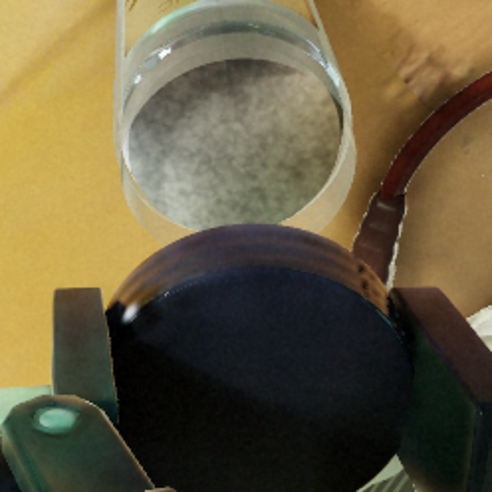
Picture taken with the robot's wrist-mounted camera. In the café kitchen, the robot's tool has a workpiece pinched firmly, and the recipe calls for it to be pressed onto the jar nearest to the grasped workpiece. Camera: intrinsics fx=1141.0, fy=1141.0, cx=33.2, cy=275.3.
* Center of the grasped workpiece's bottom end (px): (246, 353)
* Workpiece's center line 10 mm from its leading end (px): (251, 393)
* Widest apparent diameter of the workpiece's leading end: 304 px
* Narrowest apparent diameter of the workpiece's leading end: 245 px
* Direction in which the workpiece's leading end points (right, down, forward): [0.08, -0.52, 0.85]
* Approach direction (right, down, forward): [0.07, -0.55, 0.83]
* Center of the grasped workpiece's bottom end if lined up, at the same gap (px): (255, 282)
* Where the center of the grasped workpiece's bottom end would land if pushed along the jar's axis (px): (226, 208)
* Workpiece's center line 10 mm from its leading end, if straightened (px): (252, 396)
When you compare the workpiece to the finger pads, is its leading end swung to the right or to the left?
Right
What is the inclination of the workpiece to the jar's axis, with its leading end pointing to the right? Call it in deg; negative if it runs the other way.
0
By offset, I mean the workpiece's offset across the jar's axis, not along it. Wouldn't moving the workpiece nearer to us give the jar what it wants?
Yes
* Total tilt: 2°
